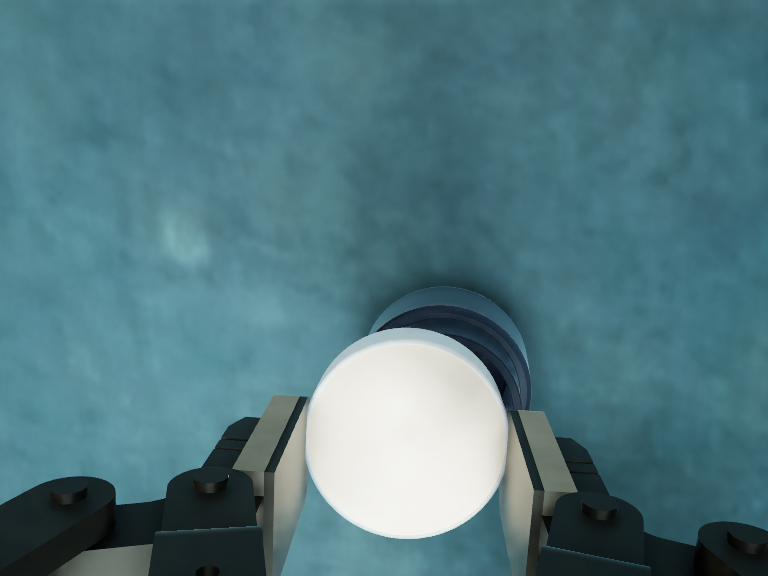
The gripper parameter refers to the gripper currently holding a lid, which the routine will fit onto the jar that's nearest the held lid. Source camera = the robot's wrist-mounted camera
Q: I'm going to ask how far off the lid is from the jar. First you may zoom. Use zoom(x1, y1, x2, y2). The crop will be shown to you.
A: zoom(220, 190, 600, 570)
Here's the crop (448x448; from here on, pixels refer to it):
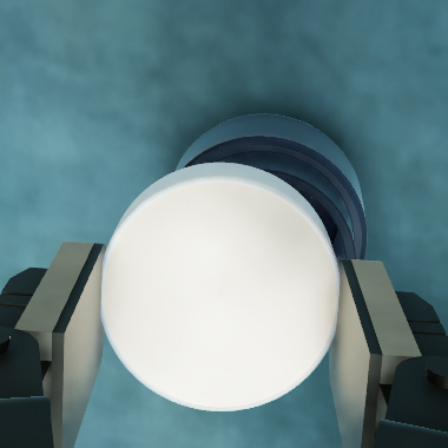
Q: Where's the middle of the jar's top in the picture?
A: (258, 261)
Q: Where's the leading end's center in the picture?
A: (220, 274)
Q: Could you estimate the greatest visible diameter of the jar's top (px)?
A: 194
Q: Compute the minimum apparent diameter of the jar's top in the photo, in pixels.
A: 177
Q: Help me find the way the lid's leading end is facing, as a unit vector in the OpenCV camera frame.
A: [0.05, -0.14, 0.99]
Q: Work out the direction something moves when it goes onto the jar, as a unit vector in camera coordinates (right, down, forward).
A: [0.11, -0.26, 0.96]
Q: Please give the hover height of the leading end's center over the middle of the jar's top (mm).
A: 11
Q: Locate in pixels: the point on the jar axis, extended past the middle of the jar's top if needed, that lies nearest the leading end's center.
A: (255, 285)
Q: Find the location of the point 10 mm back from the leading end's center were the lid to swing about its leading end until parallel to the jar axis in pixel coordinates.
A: (215, 299)
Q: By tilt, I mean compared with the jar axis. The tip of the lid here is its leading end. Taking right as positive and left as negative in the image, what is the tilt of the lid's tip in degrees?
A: -3°
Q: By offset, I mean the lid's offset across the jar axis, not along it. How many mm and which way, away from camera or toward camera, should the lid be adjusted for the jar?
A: 1 mm away from the camera.
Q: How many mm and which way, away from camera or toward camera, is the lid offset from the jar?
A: 1 mm toward the camera.
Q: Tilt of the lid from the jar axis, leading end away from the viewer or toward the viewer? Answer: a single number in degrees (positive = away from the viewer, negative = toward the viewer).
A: +8
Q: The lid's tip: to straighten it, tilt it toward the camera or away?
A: Toward, by 8°.
